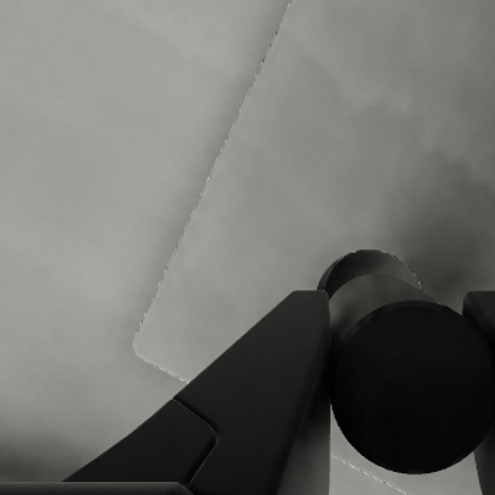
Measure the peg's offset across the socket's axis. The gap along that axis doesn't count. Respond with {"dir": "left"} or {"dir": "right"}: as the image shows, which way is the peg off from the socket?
{"dir": "right"}
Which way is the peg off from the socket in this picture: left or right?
right
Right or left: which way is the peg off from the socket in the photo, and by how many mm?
Right, 1.6 mm
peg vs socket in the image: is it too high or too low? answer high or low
low
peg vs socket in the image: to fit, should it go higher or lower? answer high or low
high
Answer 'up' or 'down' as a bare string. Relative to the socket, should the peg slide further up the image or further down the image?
up
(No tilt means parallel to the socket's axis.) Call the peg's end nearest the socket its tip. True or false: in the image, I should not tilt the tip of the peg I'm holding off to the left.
True
